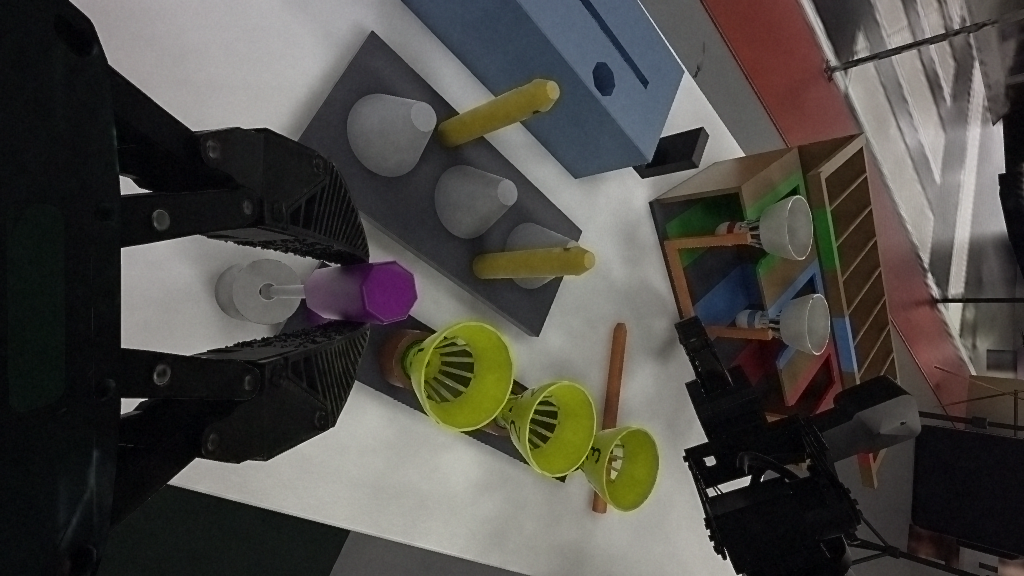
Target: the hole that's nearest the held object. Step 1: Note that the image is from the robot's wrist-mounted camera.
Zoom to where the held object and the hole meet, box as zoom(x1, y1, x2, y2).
zoom(210, 240, 310, 340)
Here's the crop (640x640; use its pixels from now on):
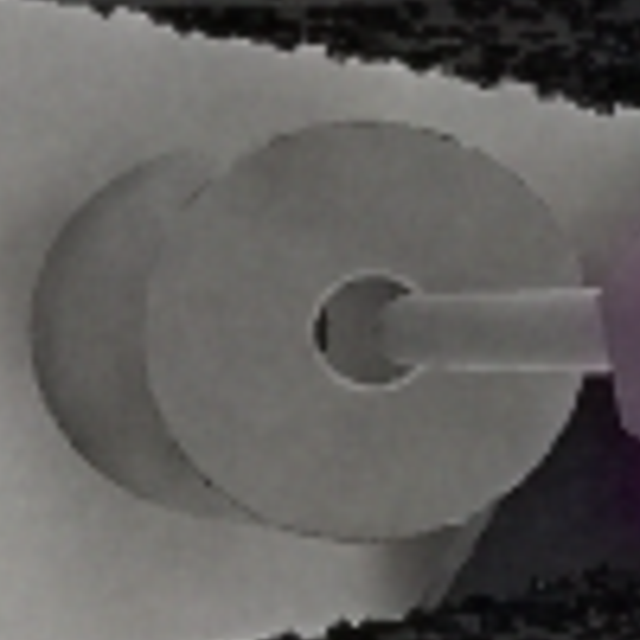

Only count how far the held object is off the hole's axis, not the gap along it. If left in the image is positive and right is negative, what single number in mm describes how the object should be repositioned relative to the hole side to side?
-1.6 mm

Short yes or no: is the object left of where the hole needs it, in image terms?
Yes

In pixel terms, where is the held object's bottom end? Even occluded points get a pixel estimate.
[407, 330]

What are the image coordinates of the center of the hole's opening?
[374, 331]

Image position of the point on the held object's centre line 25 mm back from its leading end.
[496, 331]

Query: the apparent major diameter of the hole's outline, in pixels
116

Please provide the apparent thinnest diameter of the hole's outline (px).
108

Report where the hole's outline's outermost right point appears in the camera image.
[431, 331]

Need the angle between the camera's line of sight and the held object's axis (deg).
14.5

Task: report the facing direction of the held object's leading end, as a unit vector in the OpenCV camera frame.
[-0.63, 0.00, 0.78]

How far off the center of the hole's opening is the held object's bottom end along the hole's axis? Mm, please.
Hard to tell from nearly end-on: roughly 12 to 45 mm. A look from the side would settle it.

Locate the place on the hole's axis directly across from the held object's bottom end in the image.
[427, 331]

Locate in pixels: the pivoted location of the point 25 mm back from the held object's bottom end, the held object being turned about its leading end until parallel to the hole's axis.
[499, 331]

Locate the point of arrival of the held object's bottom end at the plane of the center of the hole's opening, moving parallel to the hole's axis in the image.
[355, 330]
